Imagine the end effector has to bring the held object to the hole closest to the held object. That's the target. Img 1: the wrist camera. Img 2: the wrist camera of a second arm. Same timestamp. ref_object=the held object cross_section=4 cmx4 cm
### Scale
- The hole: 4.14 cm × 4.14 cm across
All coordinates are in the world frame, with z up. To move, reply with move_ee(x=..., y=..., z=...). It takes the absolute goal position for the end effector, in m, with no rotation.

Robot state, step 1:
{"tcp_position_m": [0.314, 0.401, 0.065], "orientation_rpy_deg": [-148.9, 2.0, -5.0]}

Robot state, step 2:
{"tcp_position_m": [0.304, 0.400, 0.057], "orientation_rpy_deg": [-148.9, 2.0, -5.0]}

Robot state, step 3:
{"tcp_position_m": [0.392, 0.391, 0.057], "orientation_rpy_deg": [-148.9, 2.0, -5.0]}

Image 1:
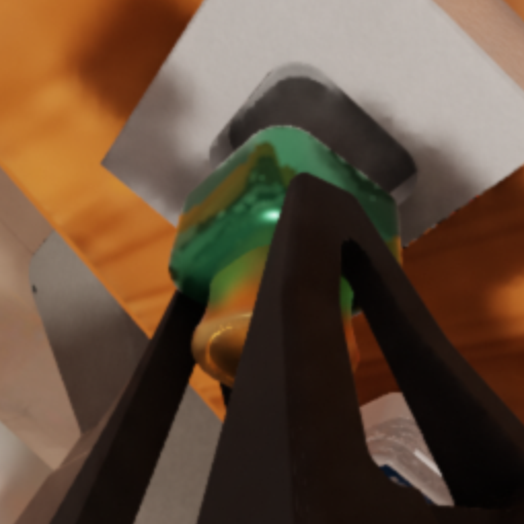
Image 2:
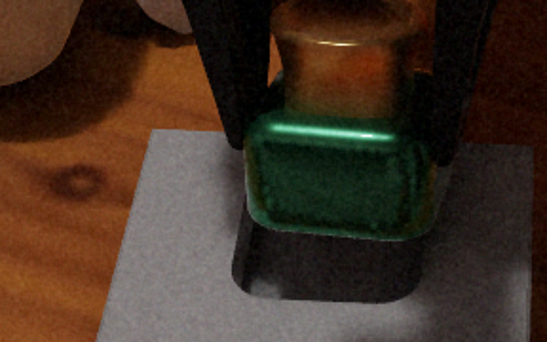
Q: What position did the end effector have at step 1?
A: [0.314, 0.401, 0.065]

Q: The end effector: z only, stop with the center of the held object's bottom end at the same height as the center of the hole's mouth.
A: move_ee(x=0.392, y=0.391, z=0.049)
